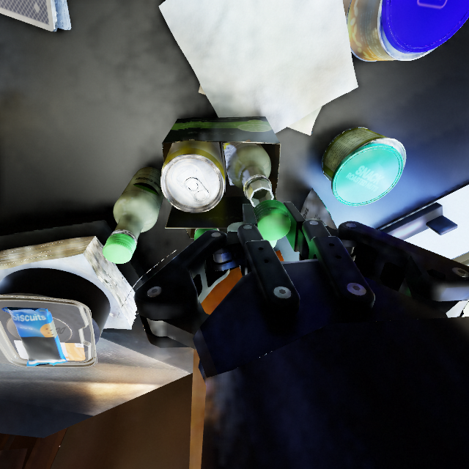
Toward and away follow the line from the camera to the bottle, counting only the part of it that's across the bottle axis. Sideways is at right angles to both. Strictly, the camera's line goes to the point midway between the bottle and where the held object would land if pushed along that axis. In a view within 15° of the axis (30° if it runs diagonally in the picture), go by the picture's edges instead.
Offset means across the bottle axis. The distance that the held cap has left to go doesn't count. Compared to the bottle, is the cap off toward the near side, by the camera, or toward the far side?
Toward the near side, 2 mm.
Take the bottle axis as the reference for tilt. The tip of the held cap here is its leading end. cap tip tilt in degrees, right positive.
4
